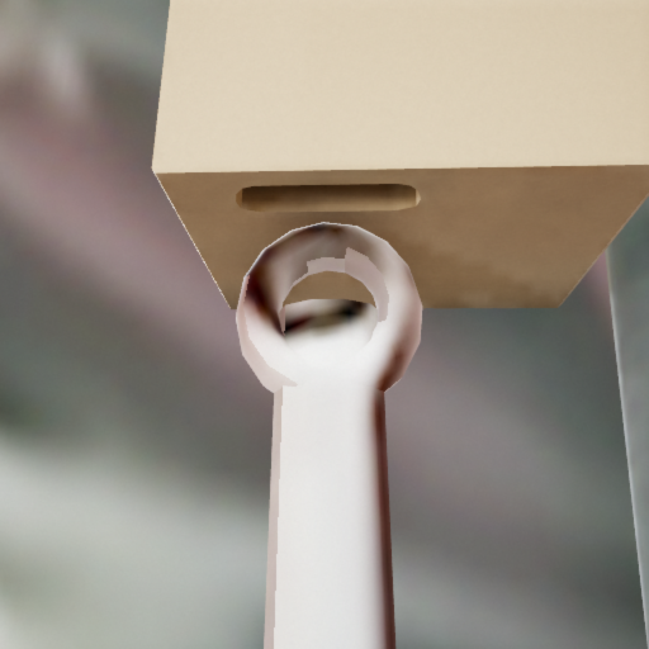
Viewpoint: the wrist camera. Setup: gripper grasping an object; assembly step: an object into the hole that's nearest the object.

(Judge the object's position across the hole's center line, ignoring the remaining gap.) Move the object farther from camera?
No
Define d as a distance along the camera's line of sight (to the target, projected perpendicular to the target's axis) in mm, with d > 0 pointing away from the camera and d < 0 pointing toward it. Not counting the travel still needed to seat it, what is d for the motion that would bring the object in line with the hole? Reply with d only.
-3.5
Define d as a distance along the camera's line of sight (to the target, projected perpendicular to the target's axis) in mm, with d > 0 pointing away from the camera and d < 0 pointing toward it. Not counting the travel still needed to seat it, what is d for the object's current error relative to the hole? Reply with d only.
3.5
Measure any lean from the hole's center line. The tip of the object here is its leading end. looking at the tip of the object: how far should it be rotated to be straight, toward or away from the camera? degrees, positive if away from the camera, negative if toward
-10°
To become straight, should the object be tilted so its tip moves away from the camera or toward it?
It should be tilted so its tip moves toward the camera.
